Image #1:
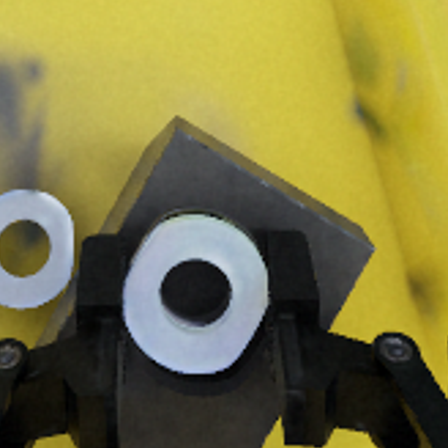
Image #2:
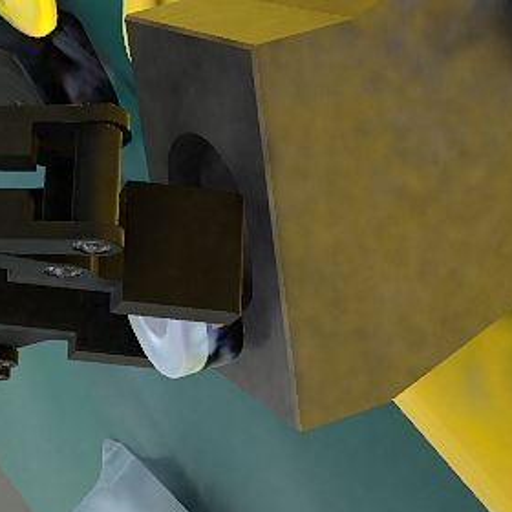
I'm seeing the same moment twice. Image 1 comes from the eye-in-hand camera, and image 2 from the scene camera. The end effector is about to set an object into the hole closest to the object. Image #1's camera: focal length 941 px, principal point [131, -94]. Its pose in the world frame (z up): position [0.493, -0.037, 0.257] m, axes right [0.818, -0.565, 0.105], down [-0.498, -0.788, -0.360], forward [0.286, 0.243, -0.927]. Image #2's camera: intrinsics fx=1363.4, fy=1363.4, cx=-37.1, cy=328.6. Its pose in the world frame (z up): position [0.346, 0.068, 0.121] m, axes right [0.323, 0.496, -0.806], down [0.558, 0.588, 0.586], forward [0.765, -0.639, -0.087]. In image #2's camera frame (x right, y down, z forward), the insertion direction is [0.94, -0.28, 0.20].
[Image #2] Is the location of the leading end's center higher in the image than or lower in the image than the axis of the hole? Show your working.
Leading end at [206, 278], hole at [208, 224]
Gap along the axis ≈ 4.1 mm
Pushed straight in, it lands at [229, 271]
Its miss has a component of 51.0 px down in the image
Scale that way ≈ 6.26 px/mm
Offset = 51.0 / 6.26 = 8.1 mm
=> lower
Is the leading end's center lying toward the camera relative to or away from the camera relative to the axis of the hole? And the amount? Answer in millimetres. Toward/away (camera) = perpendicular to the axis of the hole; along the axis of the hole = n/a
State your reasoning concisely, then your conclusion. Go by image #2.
Image #2: leading end at [206, 278], hole at [208, 224]
Image #1: leading end at [194, 278], hole at [200, 316]
Let g be the gap along the axis, d the offset away from image #2's camera, and s the offset downward in image #2
s ≈ 8.2 mm
In image #2 it looks 2.7 mm out along the axis: 0.92 g + 0.39 d - 0.01 s = 2.7
In image #1 it looks -0.8 mm across the axis (right is positive): 0.98 d + 0.21 s = -0.8
Solving: g = 4.1 mm, d = -2.6 mm
=> toward, 2.6 mm
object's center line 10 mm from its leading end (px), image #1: [195, 297]
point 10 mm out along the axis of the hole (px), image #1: [202, 336]
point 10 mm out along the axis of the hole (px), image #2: [151, 241]
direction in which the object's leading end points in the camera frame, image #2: [0.94, -0.28, 0.19]
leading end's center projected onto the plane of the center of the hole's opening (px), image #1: [194, 271]
